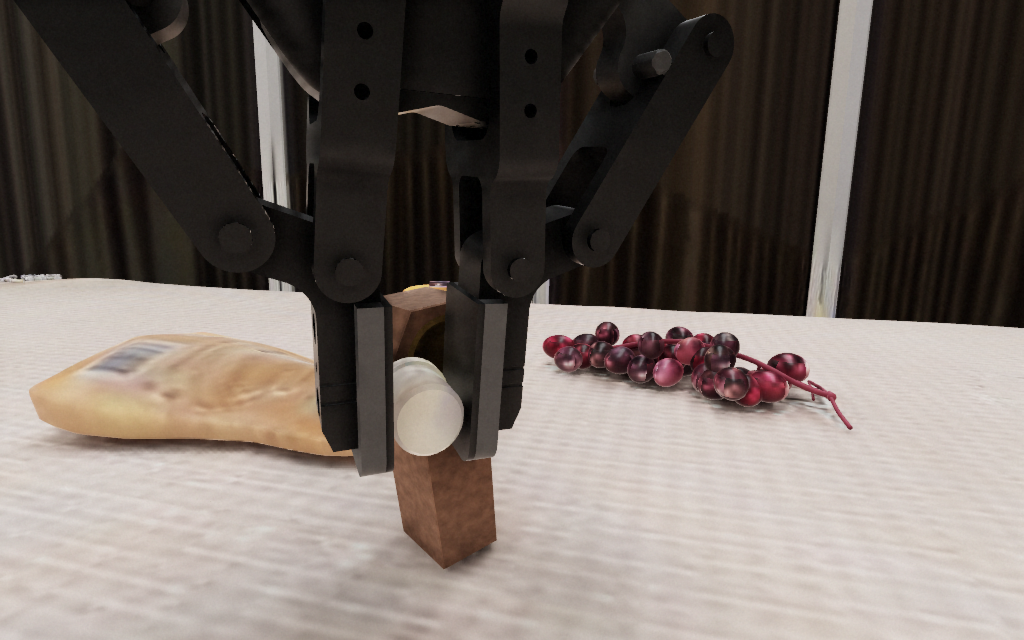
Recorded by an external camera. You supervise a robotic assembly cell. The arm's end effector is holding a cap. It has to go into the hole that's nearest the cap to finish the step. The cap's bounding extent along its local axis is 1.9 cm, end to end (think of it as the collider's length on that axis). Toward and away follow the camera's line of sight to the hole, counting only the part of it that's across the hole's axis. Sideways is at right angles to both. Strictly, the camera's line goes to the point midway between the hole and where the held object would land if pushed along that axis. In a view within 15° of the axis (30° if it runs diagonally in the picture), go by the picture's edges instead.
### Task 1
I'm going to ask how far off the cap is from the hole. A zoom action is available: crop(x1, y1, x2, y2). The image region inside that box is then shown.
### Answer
crop(230, 230, 540, 540)
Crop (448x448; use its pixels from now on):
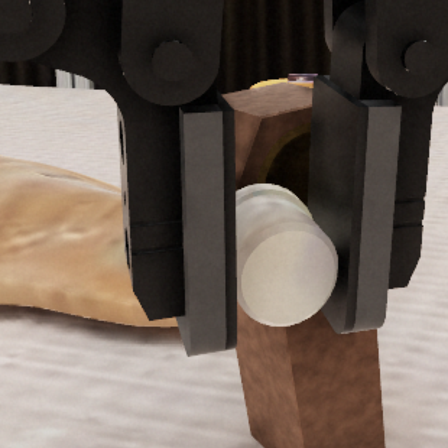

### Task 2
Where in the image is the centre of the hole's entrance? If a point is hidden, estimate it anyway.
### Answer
(316,191)

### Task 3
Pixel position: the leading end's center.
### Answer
(260,233)

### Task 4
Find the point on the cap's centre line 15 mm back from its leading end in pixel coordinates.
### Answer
(282,268)

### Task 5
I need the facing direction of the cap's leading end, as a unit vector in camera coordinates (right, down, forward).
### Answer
[-0.39, -0.25, 0.89]

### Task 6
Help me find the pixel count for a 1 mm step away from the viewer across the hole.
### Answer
4.5

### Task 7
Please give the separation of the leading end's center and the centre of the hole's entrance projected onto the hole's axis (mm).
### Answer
4 mm

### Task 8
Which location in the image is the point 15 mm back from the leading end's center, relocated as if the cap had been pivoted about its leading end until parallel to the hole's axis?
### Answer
(305,257)

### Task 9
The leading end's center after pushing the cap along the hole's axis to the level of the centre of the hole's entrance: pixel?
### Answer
(248,227)

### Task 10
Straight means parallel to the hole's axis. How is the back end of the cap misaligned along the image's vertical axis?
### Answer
Tilted down

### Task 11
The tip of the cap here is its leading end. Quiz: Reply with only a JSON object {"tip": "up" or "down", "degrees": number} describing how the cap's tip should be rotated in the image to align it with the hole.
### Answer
{"tip": "down", "degrees": 11}

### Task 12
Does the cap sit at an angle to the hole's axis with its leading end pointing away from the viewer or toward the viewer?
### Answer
away

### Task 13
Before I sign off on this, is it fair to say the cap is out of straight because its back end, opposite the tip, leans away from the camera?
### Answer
No

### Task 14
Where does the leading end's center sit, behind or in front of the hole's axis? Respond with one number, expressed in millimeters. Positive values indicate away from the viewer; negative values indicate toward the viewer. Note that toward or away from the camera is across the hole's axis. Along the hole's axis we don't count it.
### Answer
-10

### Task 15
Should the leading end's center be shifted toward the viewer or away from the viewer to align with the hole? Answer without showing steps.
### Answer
away
